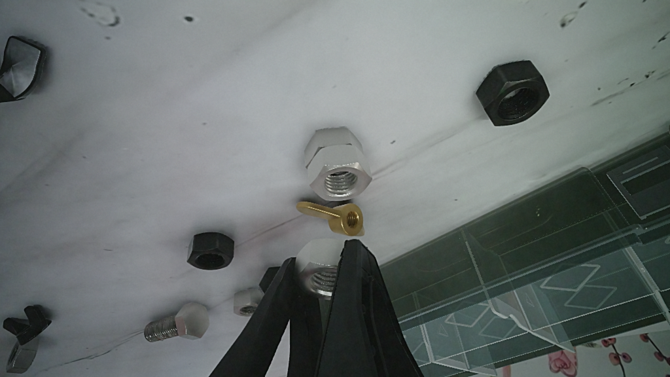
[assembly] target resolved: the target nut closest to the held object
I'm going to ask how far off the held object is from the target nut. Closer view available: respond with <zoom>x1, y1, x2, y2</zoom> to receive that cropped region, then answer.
<zoom>220, 130, 420, 330</zoom>
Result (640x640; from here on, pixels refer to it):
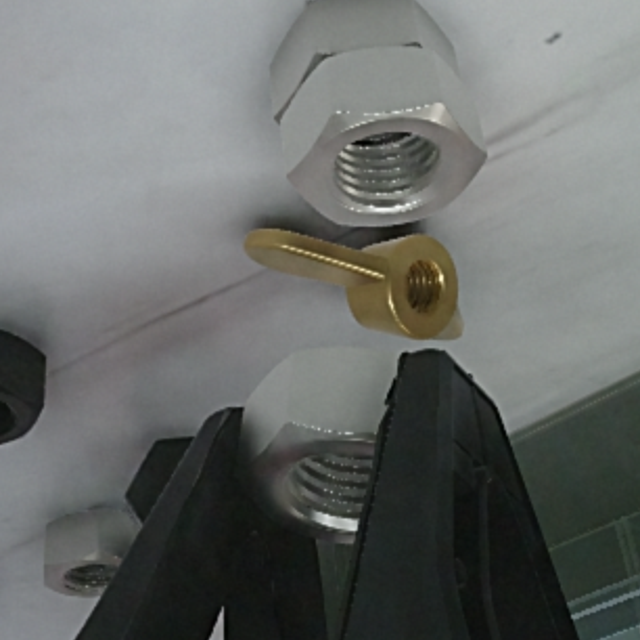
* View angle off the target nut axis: 52°
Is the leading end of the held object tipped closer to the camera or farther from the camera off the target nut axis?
Farther
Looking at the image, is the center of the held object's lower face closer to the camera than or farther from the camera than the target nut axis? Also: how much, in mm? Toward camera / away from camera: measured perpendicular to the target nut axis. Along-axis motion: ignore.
Farther, 5 mm
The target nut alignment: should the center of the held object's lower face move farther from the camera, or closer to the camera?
Closer
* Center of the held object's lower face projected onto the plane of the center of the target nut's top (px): (329, 210)
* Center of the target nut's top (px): (390, 175)
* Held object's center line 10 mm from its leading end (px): (349, 478)
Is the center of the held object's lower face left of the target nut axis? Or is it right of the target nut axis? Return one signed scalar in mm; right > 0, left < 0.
-9
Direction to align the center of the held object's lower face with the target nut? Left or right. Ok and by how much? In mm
Right, 9 mm
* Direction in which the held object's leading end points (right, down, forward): [0.06, -0.71, 0.70]
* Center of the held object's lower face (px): (356, 404)
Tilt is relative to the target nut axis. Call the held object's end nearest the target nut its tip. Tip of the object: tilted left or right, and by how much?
Right by 10°
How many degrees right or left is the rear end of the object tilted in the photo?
10° left.
